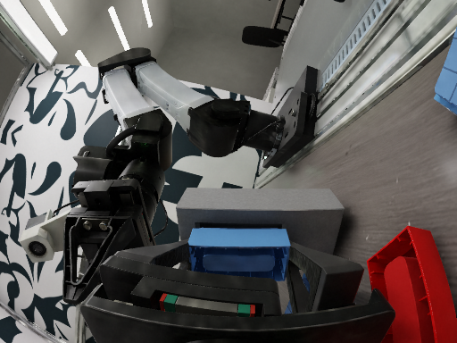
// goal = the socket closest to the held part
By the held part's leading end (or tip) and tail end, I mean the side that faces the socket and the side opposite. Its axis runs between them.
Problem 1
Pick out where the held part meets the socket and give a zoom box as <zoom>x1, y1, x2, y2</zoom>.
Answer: <zoom>170, 160, 320, 310</zoom>
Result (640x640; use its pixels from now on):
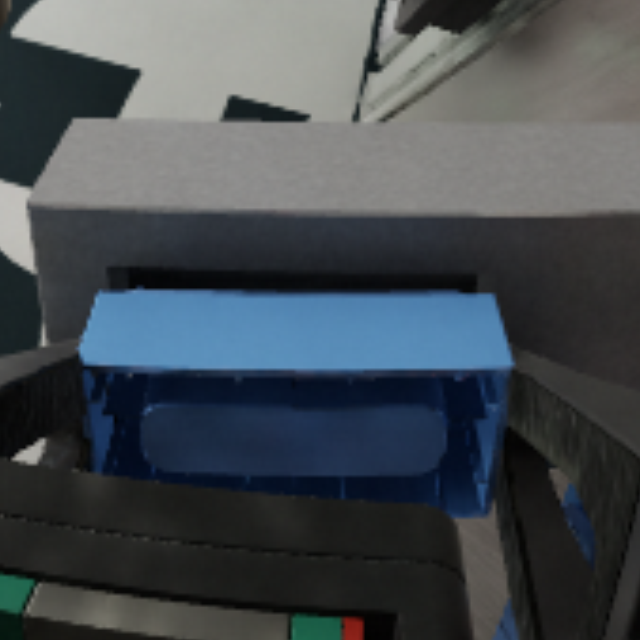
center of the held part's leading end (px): x=295, y=354
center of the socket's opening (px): x=299, y=351
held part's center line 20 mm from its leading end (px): x=293, y=431
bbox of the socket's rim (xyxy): [106, 265, 495, 422]
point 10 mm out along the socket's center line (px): x=297, y=388
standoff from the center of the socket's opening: 3.6 mm
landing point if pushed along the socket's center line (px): x=296, y=341
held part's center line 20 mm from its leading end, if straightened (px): x=291, y=432
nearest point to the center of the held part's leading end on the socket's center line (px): x=298, y=364
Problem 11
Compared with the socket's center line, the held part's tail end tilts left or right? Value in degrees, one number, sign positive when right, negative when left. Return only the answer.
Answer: 1
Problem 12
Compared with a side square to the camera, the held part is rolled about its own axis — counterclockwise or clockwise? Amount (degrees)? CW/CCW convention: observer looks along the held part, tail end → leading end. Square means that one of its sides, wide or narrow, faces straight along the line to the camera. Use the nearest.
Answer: counterclockwise, 1 degree
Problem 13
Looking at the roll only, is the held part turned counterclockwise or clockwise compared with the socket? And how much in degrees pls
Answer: 0 degrees
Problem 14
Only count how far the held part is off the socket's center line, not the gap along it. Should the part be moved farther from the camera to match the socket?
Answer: Yes
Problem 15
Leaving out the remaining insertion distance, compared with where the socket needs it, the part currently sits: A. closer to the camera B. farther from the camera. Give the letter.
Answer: A
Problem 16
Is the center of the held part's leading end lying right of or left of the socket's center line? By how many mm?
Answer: left, 0.5 mm
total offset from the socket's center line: 2.3 mm
